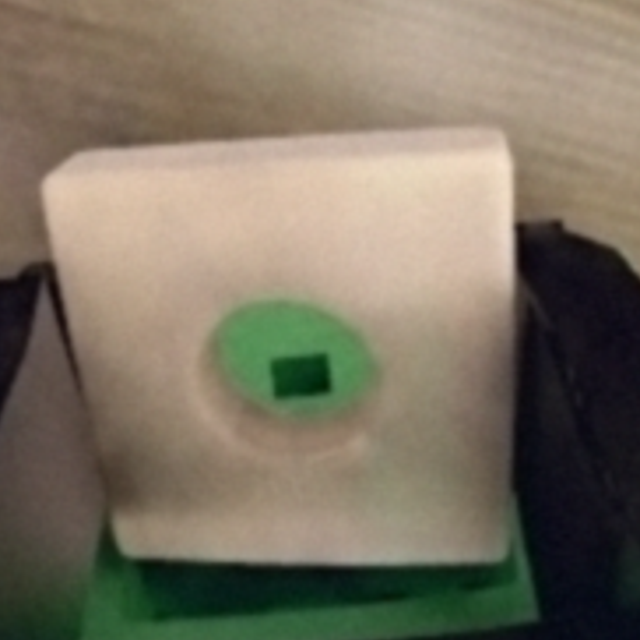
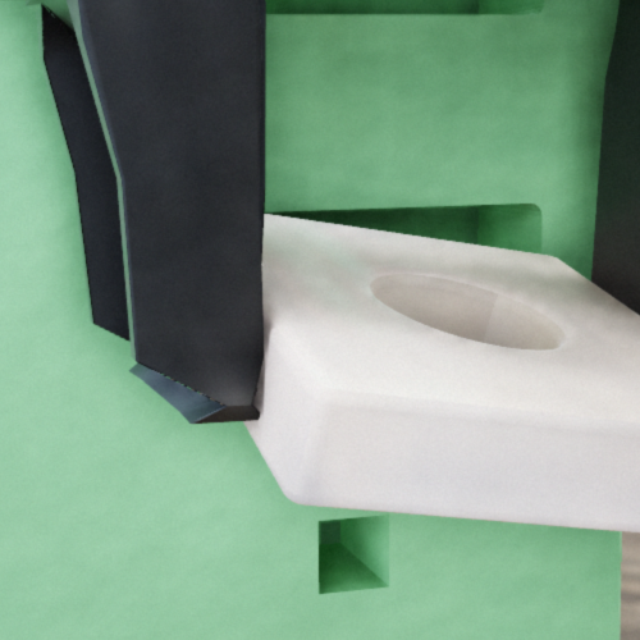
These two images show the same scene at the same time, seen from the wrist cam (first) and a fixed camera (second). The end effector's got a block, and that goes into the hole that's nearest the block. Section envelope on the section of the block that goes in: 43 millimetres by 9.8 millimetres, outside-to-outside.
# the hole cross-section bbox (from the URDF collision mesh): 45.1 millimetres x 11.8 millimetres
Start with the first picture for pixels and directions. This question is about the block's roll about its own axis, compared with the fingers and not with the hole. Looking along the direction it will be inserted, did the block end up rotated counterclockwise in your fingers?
No
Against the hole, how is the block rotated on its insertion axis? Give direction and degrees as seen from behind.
Clockwise 10°
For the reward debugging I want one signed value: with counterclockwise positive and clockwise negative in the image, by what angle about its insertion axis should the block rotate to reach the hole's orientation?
10°
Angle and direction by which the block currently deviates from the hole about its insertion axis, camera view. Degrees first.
10° clockwise
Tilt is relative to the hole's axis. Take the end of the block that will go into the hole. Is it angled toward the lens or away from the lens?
Toward the lens
